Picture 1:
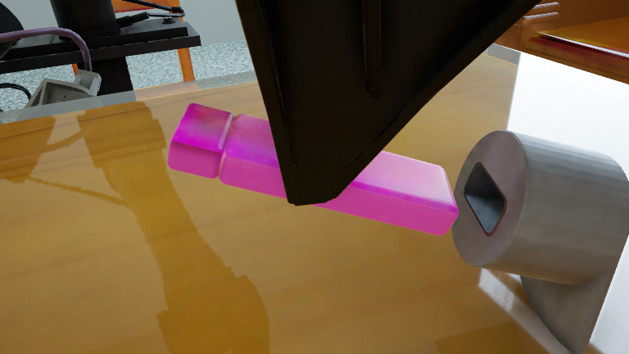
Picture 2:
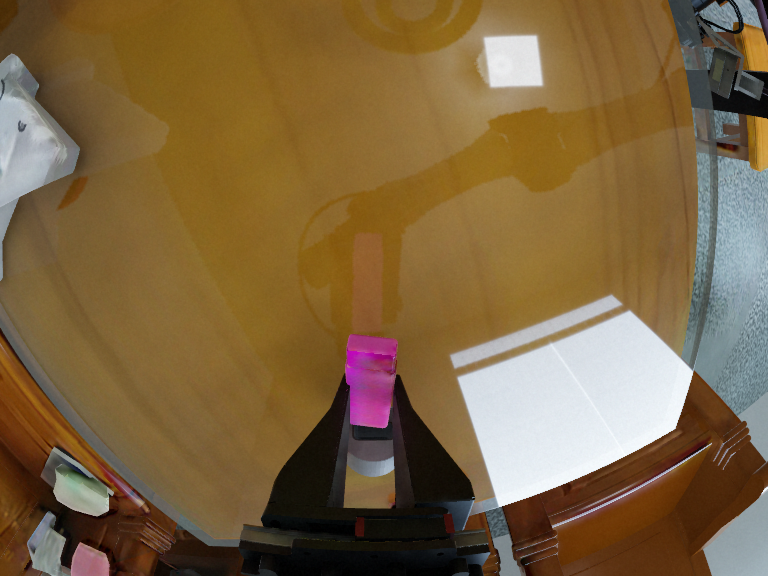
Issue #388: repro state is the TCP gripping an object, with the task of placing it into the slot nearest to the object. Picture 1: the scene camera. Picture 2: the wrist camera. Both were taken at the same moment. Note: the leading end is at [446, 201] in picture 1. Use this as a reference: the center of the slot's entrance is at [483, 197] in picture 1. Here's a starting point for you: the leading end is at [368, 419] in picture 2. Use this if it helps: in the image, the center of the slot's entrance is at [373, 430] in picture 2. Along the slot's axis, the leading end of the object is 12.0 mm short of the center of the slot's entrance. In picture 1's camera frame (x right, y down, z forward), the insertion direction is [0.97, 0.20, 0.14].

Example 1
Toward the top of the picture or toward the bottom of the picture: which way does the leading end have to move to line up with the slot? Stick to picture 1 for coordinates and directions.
Up
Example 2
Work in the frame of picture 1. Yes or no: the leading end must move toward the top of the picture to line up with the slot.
Yes
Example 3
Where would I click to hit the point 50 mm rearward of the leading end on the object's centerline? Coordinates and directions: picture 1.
[281, 159]
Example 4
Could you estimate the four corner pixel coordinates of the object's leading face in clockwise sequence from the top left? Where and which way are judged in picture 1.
[446, 165], [463, 214], [446, 240], [432, 190]
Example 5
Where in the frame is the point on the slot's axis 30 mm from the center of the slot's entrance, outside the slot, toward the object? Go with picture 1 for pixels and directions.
[388, 177]
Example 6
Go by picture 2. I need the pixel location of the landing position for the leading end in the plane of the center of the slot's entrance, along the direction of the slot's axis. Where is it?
[368, 427]
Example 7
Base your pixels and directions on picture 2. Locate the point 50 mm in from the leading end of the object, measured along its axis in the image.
[370, 378]
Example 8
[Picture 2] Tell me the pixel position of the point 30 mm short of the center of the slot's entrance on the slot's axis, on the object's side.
[375, 408]
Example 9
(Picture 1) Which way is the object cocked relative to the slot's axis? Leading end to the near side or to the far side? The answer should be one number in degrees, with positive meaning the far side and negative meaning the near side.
1
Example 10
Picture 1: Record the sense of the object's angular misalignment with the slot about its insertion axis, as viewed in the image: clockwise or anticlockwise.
clockwise
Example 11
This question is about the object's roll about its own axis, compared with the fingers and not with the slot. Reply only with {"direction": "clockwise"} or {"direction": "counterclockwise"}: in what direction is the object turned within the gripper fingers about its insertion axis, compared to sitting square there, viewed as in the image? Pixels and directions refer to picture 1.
{"direction": "clockwise"}
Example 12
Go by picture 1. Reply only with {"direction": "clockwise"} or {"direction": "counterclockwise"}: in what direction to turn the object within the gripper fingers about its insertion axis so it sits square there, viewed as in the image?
{"direction": "counterclockwise"}
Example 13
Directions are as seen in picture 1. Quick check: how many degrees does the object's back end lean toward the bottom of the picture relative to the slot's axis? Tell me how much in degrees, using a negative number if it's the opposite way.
-2
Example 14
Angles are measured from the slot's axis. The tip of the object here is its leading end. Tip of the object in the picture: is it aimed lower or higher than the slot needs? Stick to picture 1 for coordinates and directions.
lower
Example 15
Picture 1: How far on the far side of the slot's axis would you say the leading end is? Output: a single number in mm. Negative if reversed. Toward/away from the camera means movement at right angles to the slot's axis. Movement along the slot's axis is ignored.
-2
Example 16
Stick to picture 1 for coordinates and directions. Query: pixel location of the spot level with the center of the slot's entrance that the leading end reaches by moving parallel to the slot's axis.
[484, 209]
